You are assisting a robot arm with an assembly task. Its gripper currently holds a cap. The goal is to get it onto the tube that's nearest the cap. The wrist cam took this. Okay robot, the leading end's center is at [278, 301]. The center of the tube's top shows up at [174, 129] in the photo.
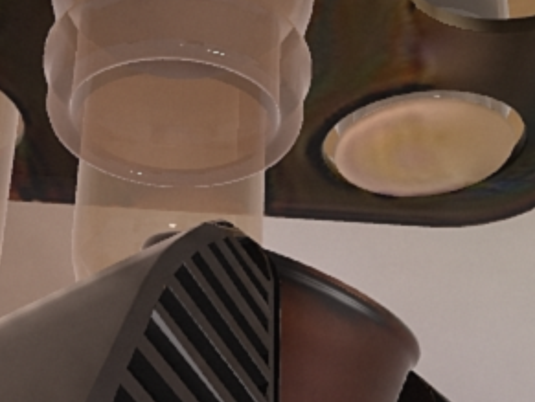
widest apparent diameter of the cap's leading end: 300 px
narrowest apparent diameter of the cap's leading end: 78 px
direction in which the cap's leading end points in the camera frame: [0.40, -0.90, 0.17]
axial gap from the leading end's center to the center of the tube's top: 15 mm
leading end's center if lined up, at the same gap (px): [165, 264]

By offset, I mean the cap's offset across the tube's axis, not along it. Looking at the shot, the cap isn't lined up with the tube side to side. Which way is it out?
Right

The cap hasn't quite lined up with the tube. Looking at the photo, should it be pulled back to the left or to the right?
It should be pulled back to the left.

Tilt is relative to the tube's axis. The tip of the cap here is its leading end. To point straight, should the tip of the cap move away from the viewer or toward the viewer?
away

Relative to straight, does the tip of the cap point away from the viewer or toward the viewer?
toward

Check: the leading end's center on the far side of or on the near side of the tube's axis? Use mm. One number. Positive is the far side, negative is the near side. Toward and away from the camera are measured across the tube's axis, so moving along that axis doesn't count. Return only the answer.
8

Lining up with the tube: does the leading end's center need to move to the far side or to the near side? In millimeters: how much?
near side, 8 mm

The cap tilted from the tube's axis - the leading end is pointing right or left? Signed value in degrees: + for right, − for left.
21

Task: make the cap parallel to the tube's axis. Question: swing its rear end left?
no
